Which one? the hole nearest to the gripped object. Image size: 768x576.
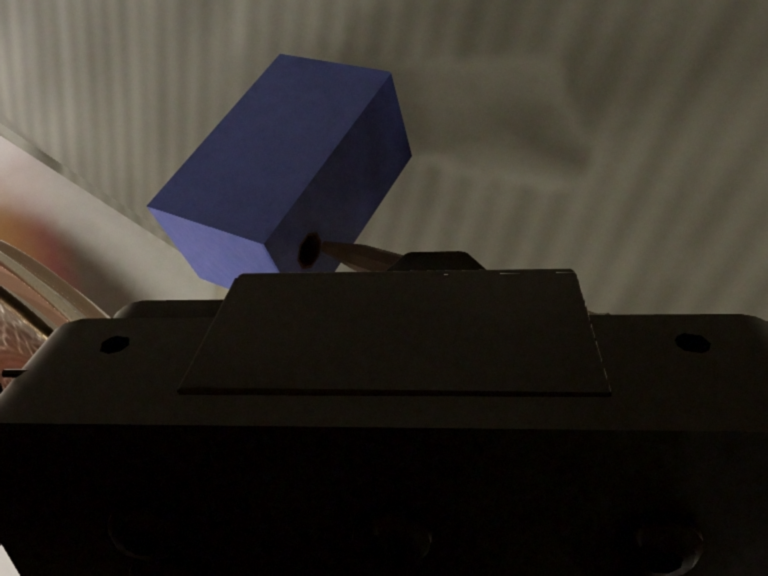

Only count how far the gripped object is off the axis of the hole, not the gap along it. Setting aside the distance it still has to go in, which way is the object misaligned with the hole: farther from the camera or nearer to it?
Farther

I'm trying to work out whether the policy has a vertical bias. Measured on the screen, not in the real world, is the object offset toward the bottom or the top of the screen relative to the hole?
Top

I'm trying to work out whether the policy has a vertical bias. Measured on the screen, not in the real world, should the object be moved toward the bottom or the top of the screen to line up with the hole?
Bottom

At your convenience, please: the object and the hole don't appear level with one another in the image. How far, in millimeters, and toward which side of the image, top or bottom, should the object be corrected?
Toward the bottom, 2 mm

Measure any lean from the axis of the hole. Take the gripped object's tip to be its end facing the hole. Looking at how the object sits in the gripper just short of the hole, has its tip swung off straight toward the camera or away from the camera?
Its tip has swung 6° away from the camera.

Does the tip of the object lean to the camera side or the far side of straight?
It leans to the far side, by 6°.

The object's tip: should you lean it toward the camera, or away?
toward
